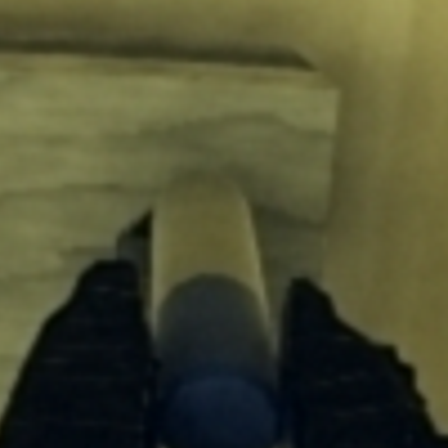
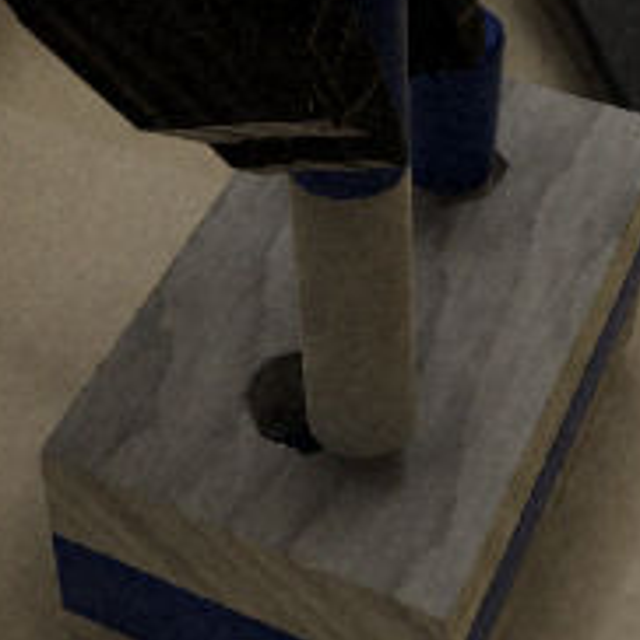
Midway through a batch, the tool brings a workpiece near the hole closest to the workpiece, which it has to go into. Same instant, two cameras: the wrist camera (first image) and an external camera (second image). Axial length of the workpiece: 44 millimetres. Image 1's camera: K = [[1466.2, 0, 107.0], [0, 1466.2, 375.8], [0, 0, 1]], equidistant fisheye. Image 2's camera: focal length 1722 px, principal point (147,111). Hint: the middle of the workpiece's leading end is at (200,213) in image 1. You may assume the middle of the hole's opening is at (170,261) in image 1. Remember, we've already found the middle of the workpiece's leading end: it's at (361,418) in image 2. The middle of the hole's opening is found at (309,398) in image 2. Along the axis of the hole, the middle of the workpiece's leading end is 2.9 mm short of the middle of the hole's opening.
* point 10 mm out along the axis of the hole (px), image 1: (177,290)
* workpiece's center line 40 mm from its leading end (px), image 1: (217,401)
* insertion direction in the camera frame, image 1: [-0.02, -0.34, 0.94]
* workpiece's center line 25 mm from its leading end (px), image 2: (348,181)
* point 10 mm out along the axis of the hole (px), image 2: (310,319)
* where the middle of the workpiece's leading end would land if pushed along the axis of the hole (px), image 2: (360,440)
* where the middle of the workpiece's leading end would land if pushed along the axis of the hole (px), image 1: (198,206)
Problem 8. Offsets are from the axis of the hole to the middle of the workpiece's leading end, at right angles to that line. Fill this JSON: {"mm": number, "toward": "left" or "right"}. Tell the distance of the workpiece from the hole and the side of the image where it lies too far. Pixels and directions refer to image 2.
{"mm": 4.3, "toward": "right"}
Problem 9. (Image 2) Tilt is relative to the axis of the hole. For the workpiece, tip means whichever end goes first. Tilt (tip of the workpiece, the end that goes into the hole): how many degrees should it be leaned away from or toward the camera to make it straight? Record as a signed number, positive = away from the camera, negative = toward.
4°
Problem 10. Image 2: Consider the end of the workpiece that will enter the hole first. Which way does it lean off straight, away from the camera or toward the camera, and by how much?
Toward the camera, 4°
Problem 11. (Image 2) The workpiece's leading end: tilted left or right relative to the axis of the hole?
right
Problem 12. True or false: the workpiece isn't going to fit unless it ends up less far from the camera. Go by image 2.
False
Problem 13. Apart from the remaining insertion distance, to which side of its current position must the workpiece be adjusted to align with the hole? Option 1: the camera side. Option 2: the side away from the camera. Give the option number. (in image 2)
2
